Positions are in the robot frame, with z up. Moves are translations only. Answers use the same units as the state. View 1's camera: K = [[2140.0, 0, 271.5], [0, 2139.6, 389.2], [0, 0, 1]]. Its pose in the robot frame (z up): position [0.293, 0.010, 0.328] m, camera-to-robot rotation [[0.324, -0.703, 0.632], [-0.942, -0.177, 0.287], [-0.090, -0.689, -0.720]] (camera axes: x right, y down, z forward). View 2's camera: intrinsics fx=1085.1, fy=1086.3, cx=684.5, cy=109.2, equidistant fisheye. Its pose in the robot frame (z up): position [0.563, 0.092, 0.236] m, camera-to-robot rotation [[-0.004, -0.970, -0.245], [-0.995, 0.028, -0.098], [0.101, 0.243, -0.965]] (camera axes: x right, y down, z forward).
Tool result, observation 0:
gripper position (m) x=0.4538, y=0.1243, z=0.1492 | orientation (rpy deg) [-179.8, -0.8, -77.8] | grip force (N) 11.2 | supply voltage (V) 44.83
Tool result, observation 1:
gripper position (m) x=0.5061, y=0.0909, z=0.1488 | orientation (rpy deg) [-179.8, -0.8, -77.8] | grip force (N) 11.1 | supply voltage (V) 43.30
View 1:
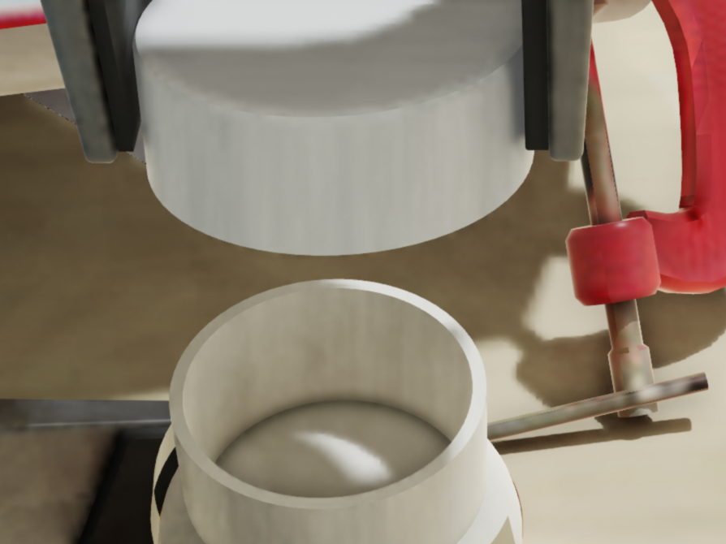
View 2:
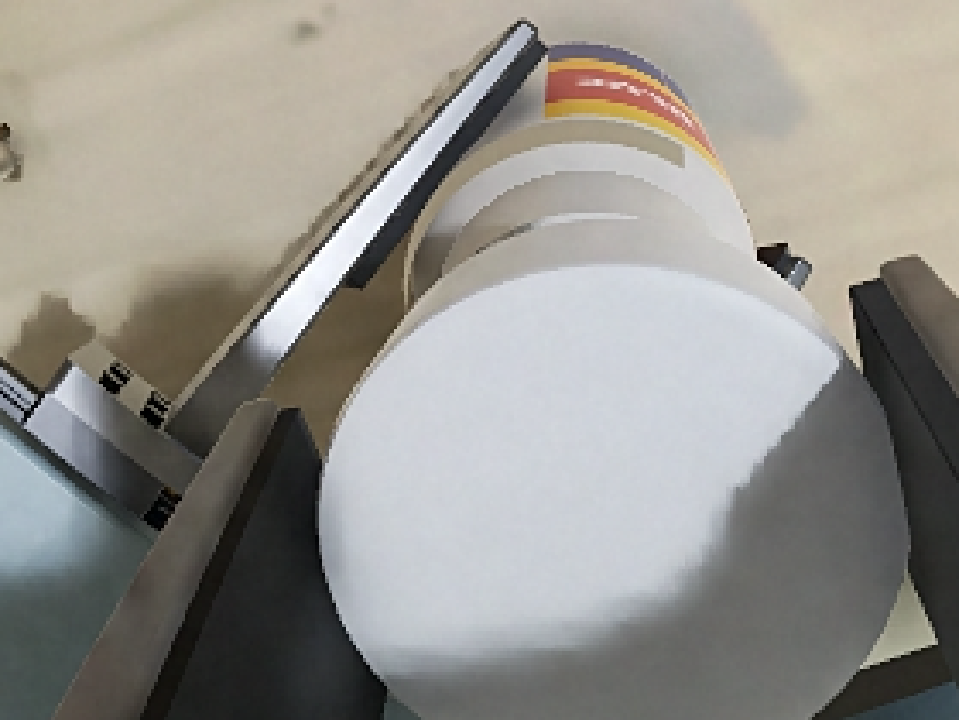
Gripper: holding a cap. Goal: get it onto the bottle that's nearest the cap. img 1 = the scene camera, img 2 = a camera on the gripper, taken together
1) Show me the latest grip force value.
11.1 N
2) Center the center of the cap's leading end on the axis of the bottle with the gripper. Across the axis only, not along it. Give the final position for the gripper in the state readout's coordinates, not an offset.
x=0.4974, y=0.0928, z=0.1488
